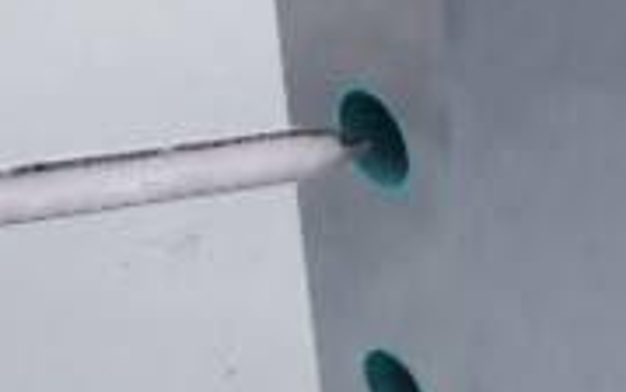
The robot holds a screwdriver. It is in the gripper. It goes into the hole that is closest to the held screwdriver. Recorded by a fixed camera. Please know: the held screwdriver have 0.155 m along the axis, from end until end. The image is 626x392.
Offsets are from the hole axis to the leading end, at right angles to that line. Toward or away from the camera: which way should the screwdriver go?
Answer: Away from the camera
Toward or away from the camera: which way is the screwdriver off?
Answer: Toward the camera
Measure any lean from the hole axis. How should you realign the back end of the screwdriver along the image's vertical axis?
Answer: Tilt it down
